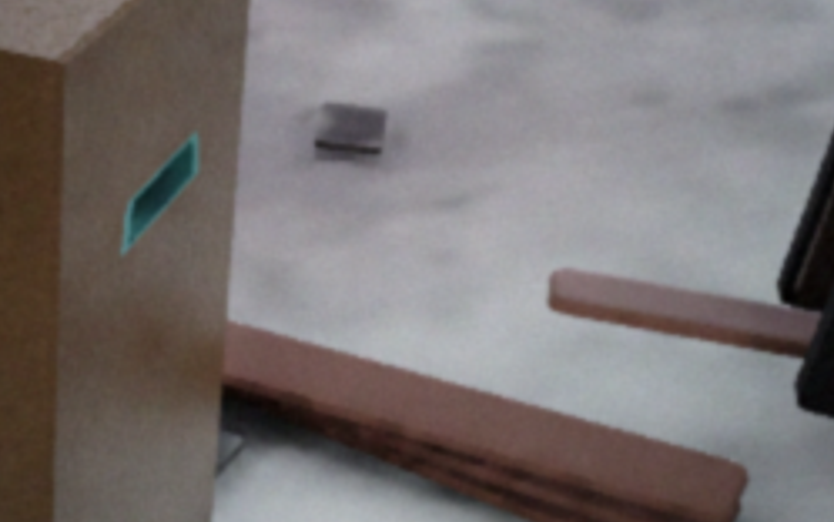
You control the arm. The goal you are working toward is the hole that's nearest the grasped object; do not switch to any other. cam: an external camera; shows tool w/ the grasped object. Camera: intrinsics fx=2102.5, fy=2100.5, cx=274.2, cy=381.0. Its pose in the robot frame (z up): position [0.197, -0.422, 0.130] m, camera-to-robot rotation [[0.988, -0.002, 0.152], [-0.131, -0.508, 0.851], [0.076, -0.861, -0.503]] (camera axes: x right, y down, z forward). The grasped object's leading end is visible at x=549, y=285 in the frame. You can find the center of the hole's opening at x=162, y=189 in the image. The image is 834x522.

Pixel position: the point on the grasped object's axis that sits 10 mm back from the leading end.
x=671, y=307
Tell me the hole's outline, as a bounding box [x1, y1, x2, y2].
[128, 142, 192, 245]
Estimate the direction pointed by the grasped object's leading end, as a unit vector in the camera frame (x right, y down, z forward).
[-0.98, -0.19, 0.08]
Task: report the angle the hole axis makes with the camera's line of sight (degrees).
72
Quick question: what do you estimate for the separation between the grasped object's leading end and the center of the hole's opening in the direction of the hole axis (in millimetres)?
32
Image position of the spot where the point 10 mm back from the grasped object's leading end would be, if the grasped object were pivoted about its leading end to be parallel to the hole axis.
x=670, y=311
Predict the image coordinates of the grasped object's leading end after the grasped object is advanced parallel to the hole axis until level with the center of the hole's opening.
x=184, y=207
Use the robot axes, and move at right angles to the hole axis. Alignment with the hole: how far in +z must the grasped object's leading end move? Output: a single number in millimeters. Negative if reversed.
4
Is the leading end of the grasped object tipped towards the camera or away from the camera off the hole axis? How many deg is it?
9° towards
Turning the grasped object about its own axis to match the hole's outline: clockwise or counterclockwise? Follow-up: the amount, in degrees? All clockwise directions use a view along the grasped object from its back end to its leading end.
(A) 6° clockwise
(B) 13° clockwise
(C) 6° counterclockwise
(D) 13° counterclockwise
D
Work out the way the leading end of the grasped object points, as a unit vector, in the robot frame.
[-0.95, 0.29, 0.05]
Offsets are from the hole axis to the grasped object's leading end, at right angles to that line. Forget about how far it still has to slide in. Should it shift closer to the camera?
Yes
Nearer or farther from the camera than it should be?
farther
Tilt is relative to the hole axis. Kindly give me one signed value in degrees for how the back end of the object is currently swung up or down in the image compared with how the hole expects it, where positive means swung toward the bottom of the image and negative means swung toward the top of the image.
-2°
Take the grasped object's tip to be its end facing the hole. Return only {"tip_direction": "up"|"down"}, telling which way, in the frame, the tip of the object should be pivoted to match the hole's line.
{"tip_direction": "up"}
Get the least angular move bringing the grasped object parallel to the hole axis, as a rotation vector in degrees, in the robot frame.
[-1, -2, -9]
